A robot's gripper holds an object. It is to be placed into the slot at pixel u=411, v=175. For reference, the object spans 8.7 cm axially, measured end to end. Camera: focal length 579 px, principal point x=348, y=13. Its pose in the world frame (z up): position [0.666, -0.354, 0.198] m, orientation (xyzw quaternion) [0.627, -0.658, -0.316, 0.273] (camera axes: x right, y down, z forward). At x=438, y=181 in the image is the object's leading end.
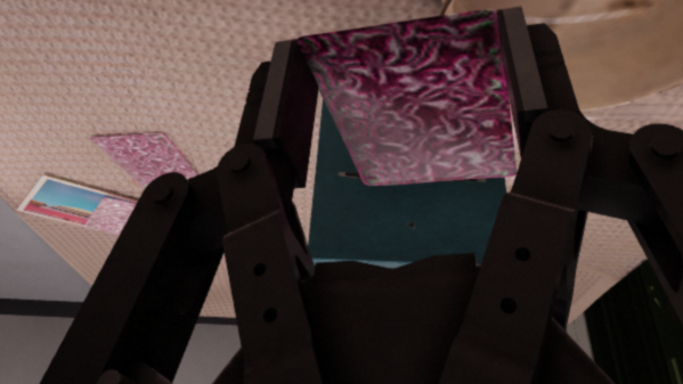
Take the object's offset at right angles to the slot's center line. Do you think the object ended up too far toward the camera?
Yes

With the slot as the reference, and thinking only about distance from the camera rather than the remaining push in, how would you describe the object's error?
Closer to the camera than the target

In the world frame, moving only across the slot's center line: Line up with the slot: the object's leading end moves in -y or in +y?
+y

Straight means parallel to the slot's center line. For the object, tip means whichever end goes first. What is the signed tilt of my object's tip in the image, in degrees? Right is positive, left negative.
11°

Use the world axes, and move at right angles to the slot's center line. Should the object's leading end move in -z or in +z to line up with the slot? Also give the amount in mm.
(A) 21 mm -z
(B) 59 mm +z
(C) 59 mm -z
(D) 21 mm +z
A

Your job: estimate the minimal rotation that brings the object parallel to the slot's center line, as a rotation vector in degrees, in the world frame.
[0, -4, -11]

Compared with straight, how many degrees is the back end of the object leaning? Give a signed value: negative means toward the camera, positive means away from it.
+3°

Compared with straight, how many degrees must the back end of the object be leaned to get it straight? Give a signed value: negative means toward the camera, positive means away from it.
-3°

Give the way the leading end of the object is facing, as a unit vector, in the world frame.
[-0.98, -0.19, 0.07]

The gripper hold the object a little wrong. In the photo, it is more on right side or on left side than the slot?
Right side

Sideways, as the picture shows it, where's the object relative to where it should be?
Too far right
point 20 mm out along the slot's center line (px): x=411, y=154
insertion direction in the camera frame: [0.07, 0.65, 0.76]
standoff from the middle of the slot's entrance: 39 mm
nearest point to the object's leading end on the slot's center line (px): x=412, y=132
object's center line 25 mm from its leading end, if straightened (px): x=442, y=149
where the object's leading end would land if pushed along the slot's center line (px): x=434, y=221
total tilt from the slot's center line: 12 degrees
